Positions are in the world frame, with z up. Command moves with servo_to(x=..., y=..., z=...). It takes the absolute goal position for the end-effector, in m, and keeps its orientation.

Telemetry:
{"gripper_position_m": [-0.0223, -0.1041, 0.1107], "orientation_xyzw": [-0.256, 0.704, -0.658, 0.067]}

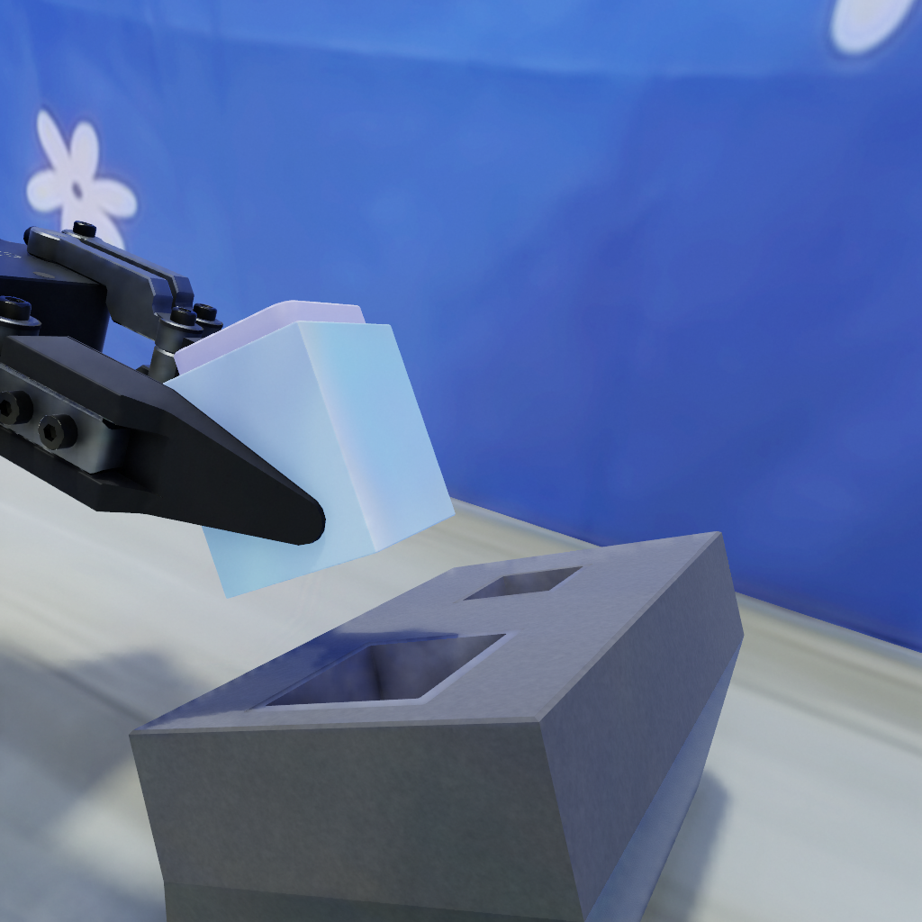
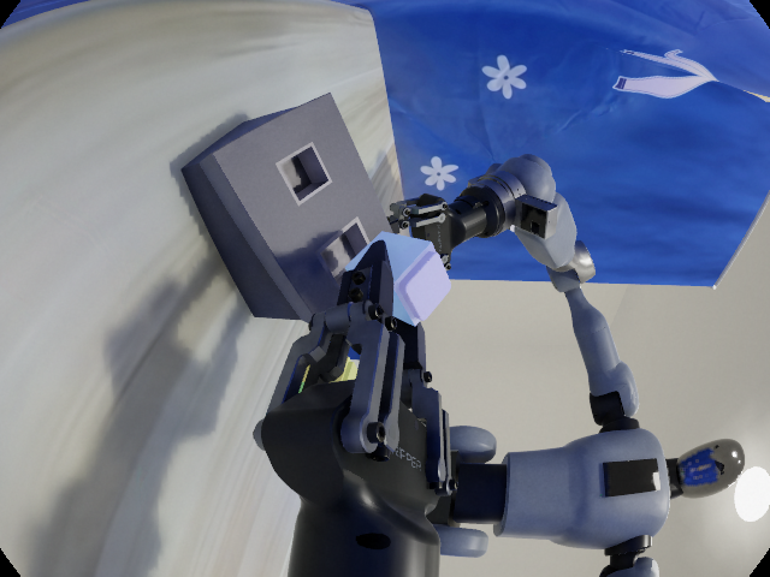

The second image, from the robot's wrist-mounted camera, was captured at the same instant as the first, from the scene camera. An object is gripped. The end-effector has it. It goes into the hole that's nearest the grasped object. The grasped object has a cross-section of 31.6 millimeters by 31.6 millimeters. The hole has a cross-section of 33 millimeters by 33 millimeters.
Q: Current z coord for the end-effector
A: 0.1107

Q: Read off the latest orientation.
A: [-0.256, 0.704, -0.658, 0.067]
